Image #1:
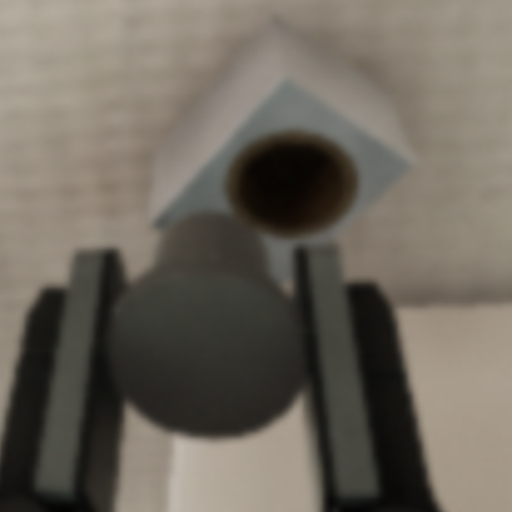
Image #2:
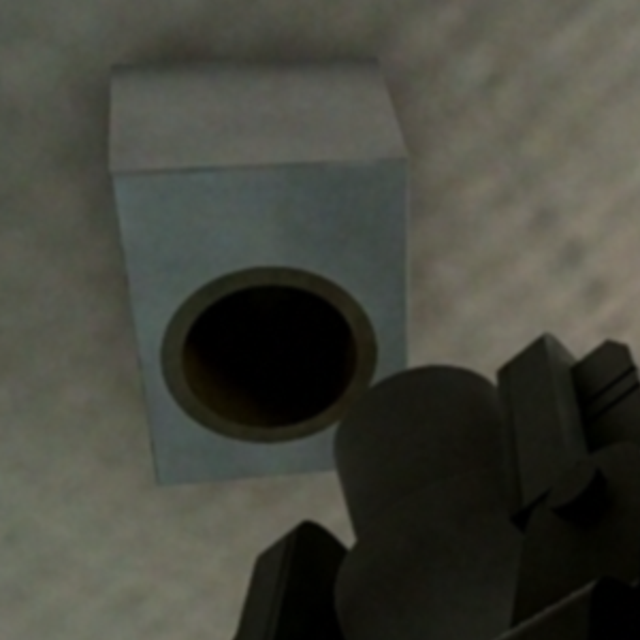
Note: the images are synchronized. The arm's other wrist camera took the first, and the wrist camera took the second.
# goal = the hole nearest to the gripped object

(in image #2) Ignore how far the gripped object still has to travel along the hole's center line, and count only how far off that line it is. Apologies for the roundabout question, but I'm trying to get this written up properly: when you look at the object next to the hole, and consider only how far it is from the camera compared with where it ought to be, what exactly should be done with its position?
Move it farther from the camera
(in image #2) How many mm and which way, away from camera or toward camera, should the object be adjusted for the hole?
6 mm away from the camera.
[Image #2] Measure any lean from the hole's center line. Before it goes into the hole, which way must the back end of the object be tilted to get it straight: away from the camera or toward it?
The back end must be tilted 7° toward the camera.
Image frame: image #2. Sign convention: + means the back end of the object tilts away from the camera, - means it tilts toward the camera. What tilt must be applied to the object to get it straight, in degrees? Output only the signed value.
-7
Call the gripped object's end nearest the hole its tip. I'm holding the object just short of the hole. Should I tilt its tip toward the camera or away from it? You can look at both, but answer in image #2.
Away from the camera.
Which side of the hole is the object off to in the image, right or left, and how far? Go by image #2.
Right, 16 mm
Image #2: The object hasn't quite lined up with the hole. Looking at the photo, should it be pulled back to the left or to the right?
It should be pulled back to the left.
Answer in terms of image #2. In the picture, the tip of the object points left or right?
left
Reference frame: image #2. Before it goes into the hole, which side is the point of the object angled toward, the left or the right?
It's angled toward the left.
